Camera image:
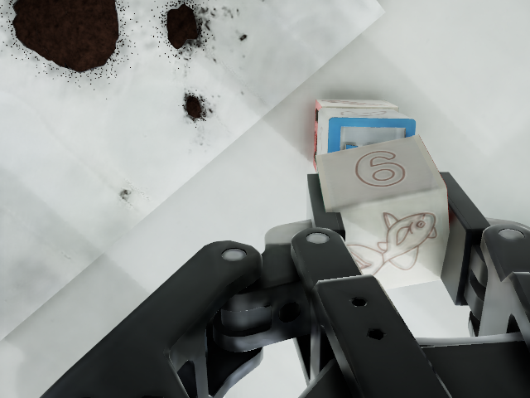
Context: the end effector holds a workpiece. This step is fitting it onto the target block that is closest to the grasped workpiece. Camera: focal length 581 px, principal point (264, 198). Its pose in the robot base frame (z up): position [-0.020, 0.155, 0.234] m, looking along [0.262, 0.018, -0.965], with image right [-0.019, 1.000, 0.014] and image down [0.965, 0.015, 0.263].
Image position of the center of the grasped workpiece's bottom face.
(372, 187)
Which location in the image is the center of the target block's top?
(370, 160)
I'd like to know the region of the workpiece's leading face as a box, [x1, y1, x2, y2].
[314, 133, 425, 235]
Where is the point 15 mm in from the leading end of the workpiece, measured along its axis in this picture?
(381, 214)
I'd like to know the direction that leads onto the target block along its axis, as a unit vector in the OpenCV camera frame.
[-0.01, -0.26, 0.96]
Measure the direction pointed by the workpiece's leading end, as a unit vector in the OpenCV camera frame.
[-0.02, -0.53, 0.85]
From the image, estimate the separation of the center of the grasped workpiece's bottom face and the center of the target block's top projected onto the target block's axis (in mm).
26.5
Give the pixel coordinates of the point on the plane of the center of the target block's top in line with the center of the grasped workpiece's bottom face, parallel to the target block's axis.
(357, 168)
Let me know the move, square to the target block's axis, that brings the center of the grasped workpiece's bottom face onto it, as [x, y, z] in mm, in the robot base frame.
[-2.8, 4.3, 0.0]
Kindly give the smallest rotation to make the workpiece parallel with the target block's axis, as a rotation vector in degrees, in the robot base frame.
[1, -17, 0]
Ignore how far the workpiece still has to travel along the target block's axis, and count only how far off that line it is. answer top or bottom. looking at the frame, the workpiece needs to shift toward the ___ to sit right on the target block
top
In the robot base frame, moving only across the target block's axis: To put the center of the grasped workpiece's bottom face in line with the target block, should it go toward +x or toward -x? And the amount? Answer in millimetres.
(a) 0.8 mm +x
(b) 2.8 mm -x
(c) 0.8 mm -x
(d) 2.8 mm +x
b
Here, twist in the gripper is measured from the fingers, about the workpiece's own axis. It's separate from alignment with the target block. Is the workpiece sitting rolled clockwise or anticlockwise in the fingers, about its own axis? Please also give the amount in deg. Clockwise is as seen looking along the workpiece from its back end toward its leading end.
11° anticlockwise
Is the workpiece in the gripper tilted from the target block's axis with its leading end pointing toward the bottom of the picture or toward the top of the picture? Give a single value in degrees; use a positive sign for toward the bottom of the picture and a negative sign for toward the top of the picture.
-17
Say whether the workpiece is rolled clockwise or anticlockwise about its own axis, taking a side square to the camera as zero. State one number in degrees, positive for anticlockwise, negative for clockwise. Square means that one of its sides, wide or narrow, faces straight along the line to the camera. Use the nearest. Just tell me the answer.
-9
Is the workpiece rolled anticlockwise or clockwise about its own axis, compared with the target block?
anticlockwise
